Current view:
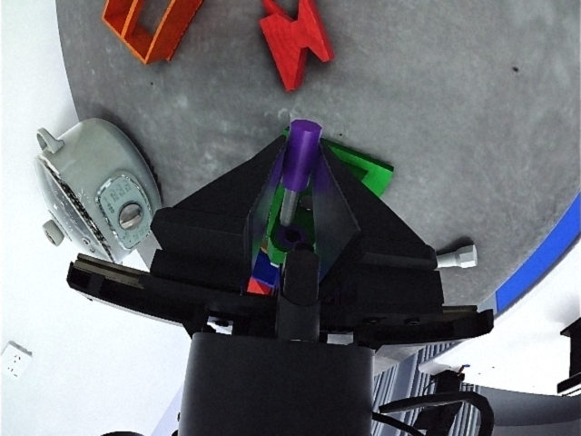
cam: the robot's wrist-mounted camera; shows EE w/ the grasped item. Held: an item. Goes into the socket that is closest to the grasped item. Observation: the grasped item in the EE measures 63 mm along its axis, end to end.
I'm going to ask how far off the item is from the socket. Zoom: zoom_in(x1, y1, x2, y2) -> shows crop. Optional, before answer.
zoom_in(240, 160, 340, 260)
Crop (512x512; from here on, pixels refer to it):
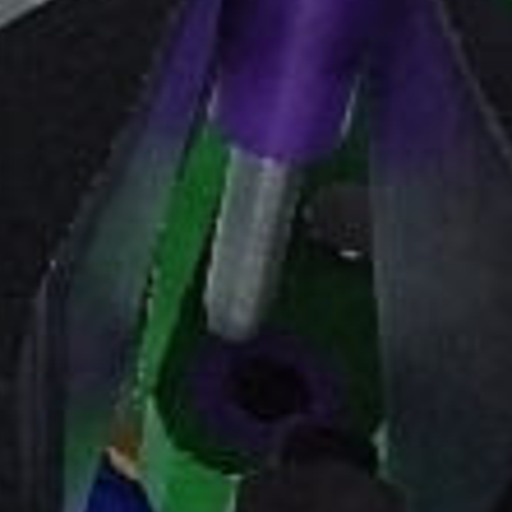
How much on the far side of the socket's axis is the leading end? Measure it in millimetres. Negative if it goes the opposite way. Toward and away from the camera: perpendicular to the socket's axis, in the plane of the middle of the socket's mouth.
7
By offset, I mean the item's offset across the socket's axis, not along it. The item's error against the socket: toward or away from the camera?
Away
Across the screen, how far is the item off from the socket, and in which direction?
6 mm to the left
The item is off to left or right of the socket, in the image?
Left
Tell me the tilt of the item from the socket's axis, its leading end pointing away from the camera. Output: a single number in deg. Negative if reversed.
-5
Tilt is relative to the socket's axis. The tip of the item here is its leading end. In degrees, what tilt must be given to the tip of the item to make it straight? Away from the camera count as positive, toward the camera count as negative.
+5°
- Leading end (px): (233, 325)
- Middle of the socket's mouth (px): (267, 391)
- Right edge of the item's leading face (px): (260, 331)
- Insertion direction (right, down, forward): [-0.15, 0.68, 0.72]
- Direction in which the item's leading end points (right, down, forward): [-0.17, 0.74, 0.66]
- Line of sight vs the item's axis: 48 degrees
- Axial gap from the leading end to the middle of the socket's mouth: 2 mm
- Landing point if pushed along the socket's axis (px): (231, 336)
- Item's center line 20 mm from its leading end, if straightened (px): (259, 200)
